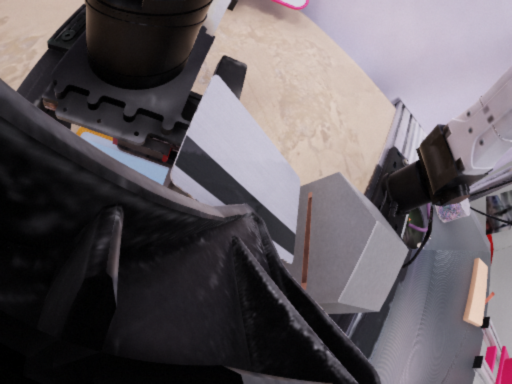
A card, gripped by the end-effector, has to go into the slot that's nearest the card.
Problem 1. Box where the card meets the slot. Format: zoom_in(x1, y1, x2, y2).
zoom_in(120, 114, 390, 384)
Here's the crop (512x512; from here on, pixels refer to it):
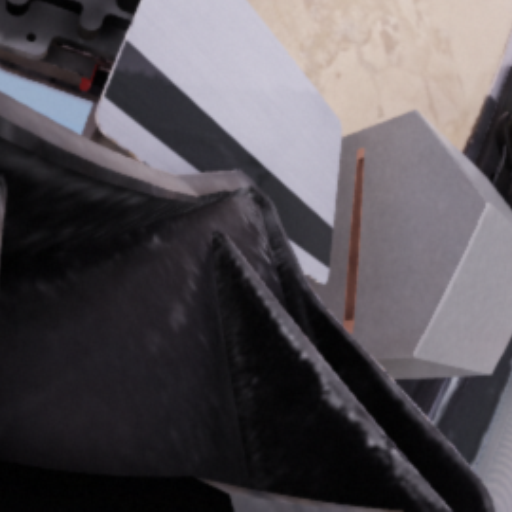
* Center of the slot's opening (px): (355, 234)
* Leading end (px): (334, 199)
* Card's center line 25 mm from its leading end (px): (296, 159)
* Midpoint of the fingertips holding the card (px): (203, 177)
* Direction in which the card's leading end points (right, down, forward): [0.52, 0.49, 0.69]
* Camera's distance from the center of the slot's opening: 16.5 cm
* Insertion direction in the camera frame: [0.72, 0.43, 0.55]
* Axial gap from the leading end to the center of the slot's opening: 17.5 mm
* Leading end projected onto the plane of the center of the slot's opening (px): (368, 219)
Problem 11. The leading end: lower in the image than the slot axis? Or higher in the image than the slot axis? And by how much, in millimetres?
Higher, 6.4 mm
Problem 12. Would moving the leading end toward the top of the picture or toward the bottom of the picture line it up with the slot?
Down
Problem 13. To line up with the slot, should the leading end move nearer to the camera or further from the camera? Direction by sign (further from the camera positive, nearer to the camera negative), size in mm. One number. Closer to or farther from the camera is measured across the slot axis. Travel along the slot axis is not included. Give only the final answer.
1.9
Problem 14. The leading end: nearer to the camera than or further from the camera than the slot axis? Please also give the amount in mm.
Nearer, 1.9 mm
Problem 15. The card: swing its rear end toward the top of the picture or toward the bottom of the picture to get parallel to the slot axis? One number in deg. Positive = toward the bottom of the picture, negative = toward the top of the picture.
8
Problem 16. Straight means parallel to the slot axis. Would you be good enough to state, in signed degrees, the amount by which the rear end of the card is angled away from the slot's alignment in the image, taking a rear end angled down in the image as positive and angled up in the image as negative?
-8°
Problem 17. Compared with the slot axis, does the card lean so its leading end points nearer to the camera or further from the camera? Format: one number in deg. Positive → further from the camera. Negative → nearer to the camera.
12
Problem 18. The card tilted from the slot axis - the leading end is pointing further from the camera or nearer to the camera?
Further
